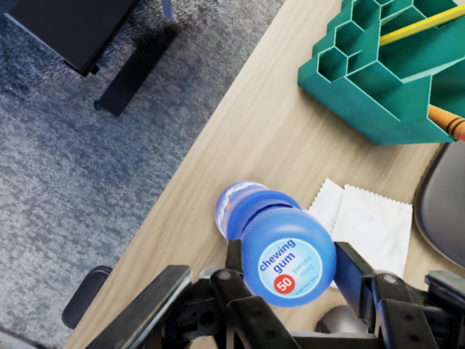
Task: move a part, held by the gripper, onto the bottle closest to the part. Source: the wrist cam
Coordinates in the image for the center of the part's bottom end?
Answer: x=284, y=251
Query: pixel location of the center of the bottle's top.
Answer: x=278, y=240
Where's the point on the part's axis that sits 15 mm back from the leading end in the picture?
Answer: x=288, y=263
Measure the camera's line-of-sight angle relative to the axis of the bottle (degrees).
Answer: 25.4
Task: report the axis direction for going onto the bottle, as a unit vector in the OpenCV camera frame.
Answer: [-0.17, -0.07, 0.98]
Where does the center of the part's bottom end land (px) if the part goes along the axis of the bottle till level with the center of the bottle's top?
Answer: x=280, y=248
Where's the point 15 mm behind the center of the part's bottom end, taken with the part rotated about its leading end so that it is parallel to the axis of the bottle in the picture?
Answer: x=293, y=261
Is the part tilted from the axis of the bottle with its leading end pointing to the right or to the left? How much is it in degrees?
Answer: 12.2° right
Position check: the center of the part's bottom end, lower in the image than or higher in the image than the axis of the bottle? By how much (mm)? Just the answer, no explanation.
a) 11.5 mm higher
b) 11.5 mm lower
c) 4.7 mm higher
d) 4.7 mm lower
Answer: d
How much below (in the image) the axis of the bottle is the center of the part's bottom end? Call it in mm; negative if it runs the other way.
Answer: 4.7
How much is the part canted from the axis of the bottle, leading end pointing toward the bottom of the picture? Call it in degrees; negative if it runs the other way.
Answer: -4.8
